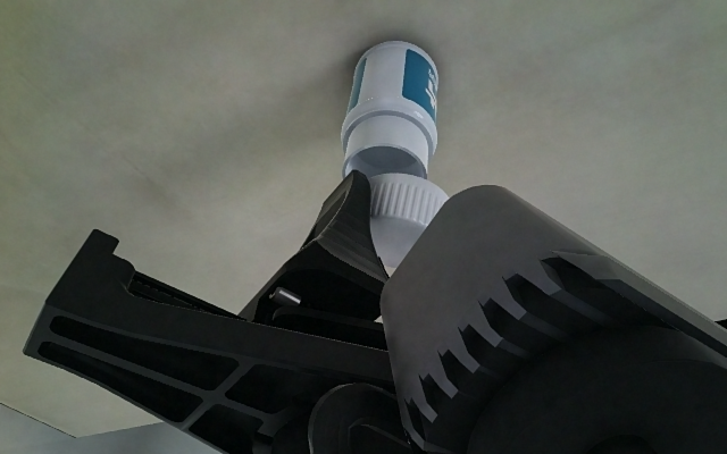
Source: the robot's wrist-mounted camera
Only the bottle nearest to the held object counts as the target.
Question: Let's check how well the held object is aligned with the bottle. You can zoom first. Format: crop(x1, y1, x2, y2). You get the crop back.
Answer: crop(310, 120, 500, 310)
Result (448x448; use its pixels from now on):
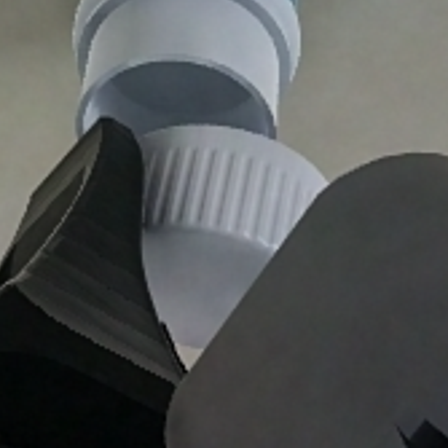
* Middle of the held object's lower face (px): (220, 197)
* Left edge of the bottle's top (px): (74, 125)
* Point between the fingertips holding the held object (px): (198, 228)
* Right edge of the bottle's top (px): (276, 144)
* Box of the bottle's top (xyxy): [75, 53, 276, 206]
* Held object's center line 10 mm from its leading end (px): (210, 250)
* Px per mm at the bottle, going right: 6.5
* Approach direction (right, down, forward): [0.11, -0.72, 0.68]
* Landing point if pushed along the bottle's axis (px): (222, 178)
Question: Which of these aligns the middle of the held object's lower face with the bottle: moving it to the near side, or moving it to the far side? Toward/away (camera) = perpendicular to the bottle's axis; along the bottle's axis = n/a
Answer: Near side
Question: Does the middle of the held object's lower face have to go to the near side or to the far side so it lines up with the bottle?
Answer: Near side
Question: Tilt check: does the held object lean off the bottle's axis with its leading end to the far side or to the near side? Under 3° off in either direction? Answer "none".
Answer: Near side
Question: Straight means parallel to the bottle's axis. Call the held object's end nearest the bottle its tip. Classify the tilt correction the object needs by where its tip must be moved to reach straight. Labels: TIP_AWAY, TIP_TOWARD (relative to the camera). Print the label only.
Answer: TIP_AWAY
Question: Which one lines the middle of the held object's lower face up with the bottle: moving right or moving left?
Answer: Left
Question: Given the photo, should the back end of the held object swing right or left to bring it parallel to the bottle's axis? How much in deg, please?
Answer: 5° right
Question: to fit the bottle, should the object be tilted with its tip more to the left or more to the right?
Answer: left
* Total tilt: 12°
